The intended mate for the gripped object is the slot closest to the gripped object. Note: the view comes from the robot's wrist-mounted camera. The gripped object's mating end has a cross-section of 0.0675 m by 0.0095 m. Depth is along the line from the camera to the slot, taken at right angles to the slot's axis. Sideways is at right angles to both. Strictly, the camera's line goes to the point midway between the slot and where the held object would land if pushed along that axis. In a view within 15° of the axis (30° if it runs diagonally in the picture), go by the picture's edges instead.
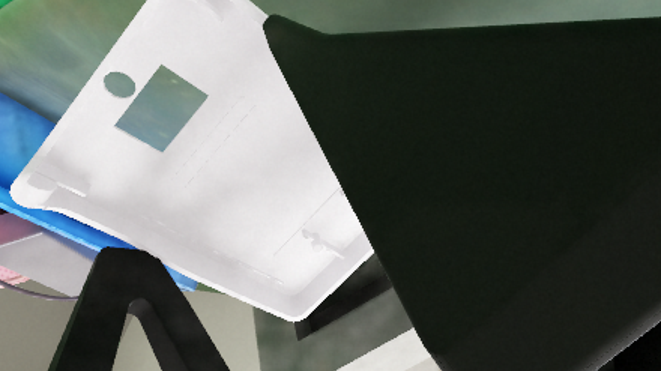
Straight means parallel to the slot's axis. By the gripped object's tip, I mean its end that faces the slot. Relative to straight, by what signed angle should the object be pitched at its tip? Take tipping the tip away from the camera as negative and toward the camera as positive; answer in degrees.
-14°
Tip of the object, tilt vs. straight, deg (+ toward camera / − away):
14°
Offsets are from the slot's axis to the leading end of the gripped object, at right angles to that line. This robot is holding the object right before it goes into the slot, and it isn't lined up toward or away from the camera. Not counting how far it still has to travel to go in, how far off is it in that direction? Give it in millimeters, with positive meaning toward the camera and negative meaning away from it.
+3 mm
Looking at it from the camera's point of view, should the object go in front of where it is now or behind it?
behind
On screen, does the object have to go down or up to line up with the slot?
Down
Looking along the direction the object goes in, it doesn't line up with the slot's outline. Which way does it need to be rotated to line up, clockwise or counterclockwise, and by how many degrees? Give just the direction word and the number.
clockwise 5
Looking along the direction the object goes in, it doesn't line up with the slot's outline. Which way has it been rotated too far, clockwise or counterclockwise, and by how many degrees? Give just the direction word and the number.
counterclockwise 5
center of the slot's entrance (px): (378, 276)
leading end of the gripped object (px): (367, 244)
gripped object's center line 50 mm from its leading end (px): (233, 163)
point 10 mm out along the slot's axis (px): (364, 265)
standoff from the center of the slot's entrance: 2.0 cm
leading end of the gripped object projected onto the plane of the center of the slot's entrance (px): (393, 268)
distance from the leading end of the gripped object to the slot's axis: 0.6 cm
